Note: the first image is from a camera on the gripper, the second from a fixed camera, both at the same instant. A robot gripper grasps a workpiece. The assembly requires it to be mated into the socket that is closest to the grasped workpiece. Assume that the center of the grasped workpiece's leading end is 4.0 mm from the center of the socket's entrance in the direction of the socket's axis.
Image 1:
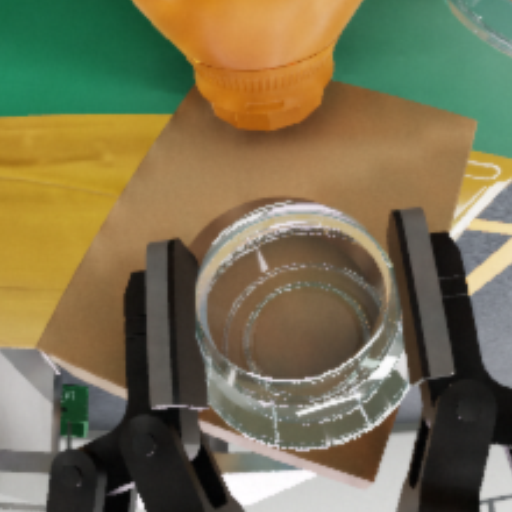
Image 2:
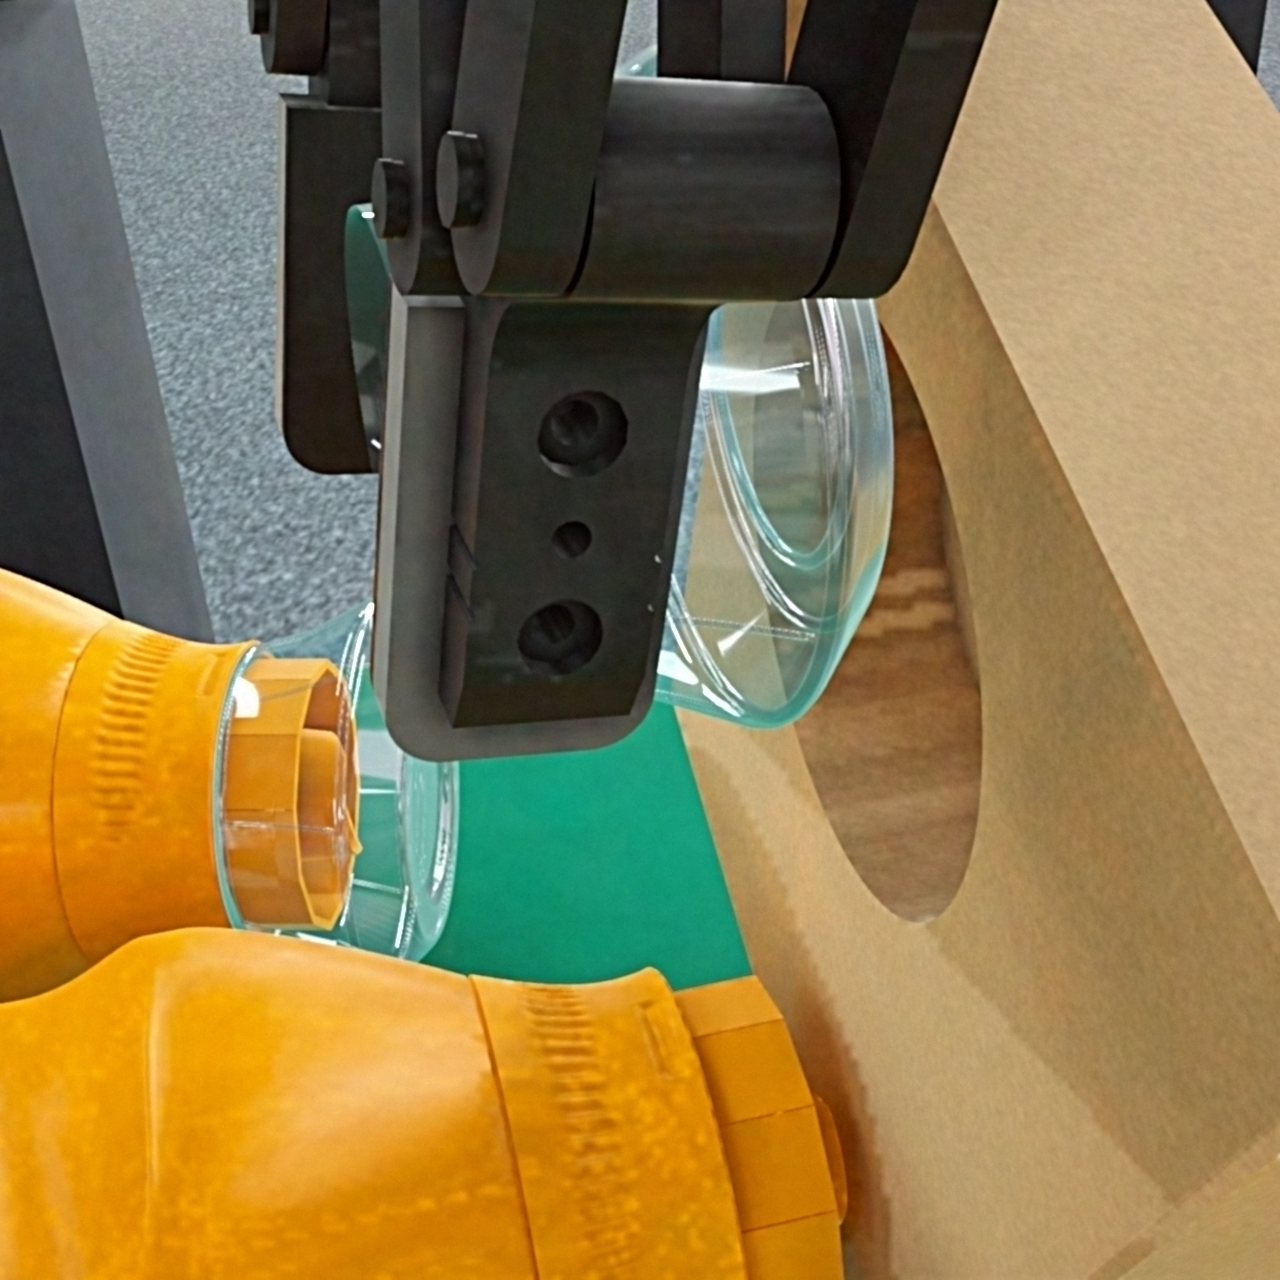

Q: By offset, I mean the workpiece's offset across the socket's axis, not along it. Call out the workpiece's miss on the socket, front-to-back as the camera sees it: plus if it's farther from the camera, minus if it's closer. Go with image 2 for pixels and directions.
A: -4.0 mm
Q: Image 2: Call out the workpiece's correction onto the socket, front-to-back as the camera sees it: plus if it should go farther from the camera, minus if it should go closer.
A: +4.0 mm
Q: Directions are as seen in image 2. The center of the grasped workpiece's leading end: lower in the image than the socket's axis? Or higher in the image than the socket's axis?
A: Higher
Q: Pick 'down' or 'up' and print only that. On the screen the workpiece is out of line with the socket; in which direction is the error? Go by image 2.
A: up
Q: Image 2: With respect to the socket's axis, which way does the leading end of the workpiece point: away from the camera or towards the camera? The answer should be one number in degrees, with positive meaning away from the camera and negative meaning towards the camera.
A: 4
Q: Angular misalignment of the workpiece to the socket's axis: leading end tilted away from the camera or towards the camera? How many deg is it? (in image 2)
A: 4° away
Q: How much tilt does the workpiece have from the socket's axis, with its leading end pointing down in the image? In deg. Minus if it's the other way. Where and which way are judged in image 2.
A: -1
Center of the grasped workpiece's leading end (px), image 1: (306, 340)
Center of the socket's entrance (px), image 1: (277, 282)
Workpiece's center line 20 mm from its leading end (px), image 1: (299, 314)
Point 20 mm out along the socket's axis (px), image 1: (272, 250)
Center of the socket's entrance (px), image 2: (848, 599)
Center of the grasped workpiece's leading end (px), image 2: (787, 383)
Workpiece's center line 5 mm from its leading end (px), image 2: (738, 391)
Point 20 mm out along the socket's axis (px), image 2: (653, 633)
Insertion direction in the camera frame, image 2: [0.97, -0.17, 0.18]
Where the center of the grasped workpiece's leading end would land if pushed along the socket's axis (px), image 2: (827, 377)
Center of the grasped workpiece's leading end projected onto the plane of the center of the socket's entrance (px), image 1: (306, 345)
